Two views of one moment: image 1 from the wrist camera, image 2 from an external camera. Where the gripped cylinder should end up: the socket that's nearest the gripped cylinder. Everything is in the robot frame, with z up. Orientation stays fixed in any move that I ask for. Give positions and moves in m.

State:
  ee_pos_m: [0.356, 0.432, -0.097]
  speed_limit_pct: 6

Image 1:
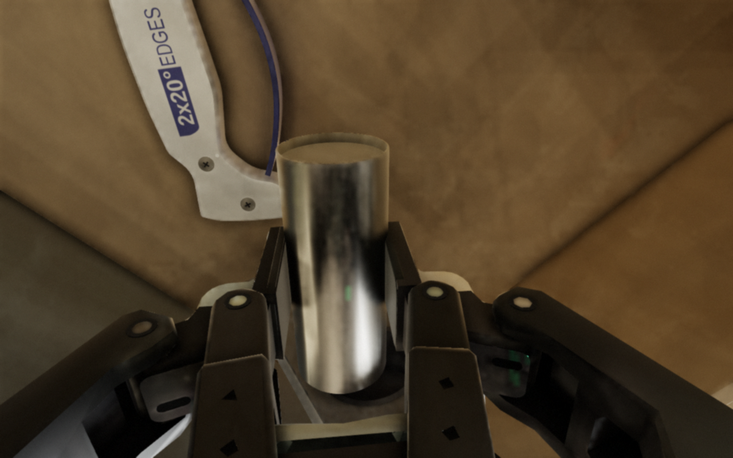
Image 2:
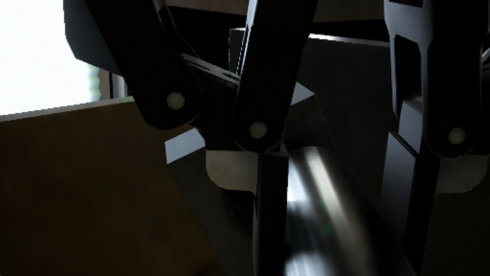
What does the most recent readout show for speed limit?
6%
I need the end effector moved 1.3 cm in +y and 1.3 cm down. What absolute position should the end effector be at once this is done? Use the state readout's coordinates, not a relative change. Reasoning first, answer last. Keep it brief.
Now at [0.356, 0.432, -0.097]
Move by [0.000, 0.013, -0.013]
x: 0.356 + 0.000 = 0.356
y: 0.432 + 0.013 = 0.445
z: -0.097 - 0.013 = -0.110
Answer: [0.356, 0.445, -0.110]
